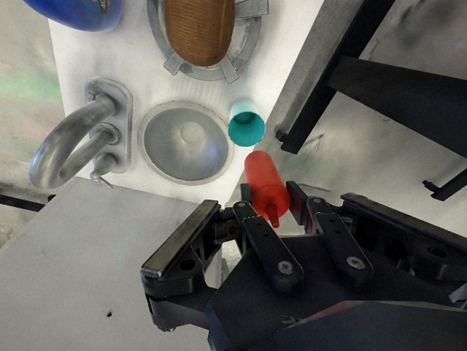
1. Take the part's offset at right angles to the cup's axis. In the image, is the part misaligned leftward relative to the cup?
No
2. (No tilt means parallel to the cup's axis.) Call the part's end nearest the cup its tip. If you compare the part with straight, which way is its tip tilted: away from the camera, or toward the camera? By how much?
Away from the camera, 10.9 degrees
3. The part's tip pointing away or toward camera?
away
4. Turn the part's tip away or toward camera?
toward
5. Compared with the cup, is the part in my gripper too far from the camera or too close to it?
It's too far from the camera.
